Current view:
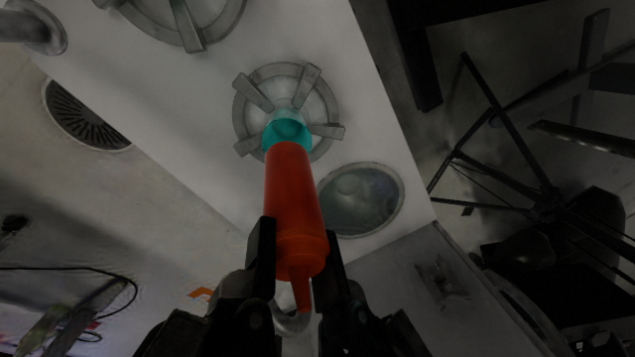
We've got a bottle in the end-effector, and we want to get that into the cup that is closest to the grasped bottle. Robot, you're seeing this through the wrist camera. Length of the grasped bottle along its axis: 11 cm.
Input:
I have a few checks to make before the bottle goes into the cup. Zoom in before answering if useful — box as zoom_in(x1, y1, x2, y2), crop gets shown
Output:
zoom_in(180, 80, 450, 350)
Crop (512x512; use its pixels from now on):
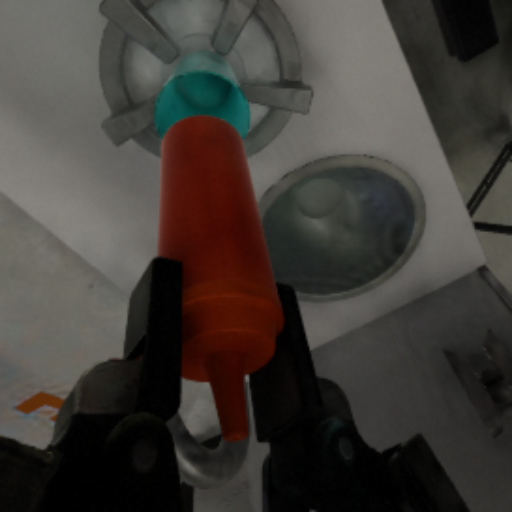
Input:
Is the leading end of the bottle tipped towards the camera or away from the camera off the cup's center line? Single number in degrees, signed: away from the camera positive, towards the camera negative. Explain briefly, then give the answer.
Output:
If it were straight, the bottle would be seen about 26° from end-on
It's seen about 37° from end-on
Its back end leans 37 - 26 = 11° away from the camera, so its leading end points towards the camera
Answer: -11
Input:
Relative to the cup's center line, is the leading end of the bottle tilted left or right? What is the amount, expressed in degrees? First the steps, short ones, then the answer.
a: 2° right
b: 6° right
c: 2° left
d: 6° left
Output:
Leading end at (203, 148)
50 mm back along its center line: (203, 238)
If it were straight, that would be at (200, 216)
The difference has a component of 4.3 px right
At about 3.07 px/mm, that's 4.3 / 3.07 = 1.4 mm
Its back end leans asin(1.4 / 50) = 2° that way, so its leading end points left
Answer: c
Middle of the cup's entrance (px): (202, 118)
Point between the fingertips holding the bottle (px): (214, 286)
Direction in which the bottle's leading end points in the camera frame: [-0.11, -0.68, 0.73]
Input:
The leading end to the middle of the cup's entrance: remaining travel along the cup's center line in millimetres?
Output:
Unclear at this size: about 25 to 47 mm. A closer look would settle it.
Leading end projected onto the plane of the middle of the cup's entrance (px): (204, 118)
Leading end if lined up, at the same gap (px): (201, 148)
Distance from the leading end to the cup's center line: 0.6 mm
